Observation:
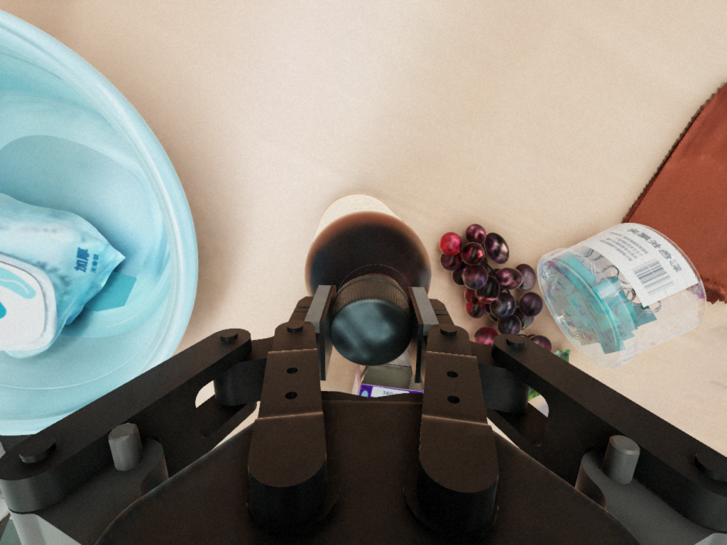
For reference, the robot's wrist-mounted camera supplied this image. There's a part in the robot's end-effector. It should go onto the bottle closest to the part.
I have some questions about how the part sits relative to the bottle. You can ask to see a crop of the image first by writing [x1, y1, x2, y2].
[300, 210, 470, 380]
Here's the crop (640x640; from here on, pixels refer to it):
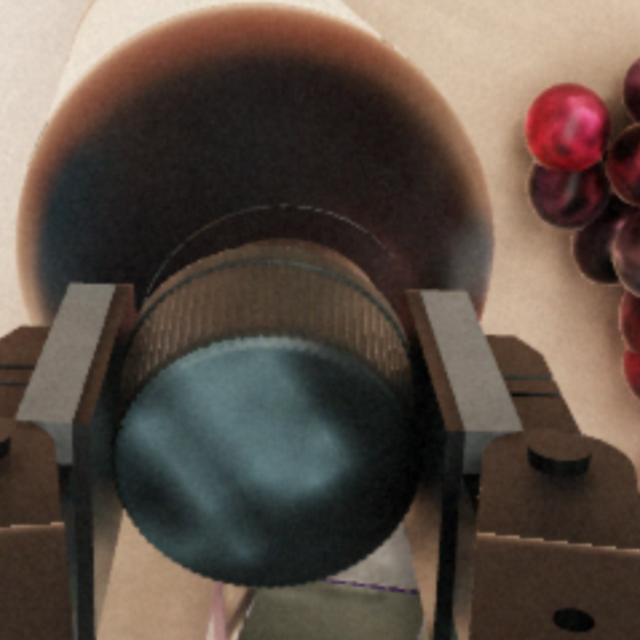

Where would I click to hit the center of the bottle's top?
[280, 344]

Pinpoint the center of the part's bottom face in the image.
[266, 375]

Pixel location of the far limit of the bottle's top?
[309, 471]

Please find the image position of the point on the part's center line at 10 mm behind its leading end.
[266, 427]

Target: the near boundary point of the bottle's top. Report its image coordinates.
[249, 209]

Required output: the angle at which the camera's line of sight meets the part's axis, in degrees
31.2

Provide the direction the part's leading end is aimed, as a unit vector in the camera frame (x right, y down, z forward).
[0.02, -0.43, 0.90]

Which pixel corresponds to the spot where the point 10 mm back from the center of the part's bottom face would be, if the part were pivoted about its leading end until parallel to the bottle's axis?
[275, 413]

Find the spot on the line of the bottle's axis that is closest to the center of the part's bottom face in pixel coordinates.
[288, 375]

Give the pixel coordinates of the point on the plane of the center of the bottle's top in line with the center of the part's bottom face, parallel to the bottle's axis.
[260, 344]

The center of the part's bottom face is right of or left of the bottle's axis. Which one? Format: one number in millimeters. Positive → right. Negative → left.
-2.2

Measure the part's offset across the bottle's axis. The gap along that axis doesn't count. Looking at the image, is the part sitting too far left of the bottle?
Yes

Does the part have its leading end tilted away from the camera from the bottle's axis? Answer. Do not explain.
no

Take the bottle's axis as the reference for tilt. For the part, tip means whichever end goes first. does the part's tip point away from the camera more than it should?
no

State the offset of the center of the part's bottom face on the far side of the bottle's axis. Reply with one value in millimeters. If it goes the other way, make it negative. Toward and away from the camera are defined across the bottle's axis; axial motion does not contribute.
-0.5

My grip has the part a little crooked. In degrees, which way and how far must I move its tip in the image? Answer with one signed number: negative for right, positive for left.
6.7°
